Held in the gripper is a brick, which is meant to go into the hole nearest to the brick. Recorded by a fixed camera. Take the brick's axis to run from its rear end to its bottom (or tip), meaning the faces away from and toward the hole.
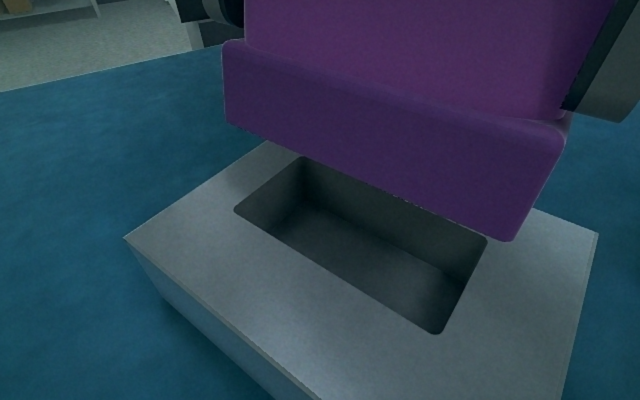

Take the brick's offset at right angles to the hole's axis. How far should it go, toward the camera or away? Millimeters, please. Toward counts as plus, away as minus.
-2.5 mm

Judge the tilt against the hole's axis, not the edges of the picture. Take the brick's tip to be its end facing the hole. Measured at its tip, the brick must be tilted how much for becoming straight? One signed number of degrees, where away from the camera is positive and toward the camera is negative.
+10.9°

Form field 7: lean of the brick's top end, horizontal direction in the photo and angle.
Right, 5.7°

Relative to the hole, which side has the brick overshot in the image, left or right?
Right
